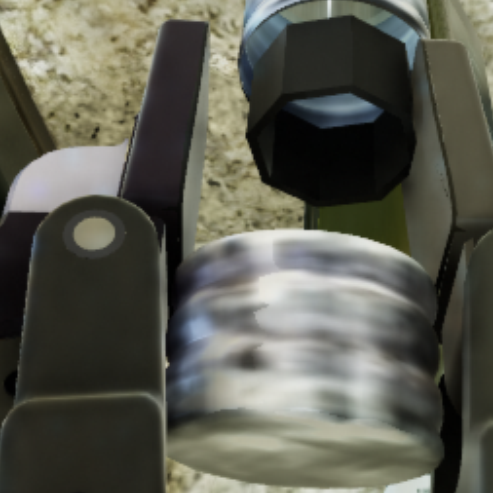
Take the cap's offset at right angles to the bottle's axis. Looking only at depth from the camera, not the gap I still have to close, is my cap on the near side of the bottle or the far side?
It's on the near side.

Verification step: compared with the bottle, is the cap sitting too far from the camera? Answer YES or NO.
NO

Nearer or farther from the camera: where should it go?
farther

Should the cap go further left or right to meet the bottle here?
right

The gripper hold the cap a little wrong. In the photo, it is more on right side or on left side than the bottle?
Left side

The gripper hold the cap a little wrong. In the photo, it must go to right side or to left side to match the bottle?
Right side

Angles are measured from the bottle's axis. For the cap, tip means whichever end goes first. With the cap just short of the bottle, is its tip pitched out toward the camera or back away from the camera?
Out toward the camera

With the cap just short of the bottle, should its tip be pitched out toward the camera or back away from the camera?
Back away from the camera
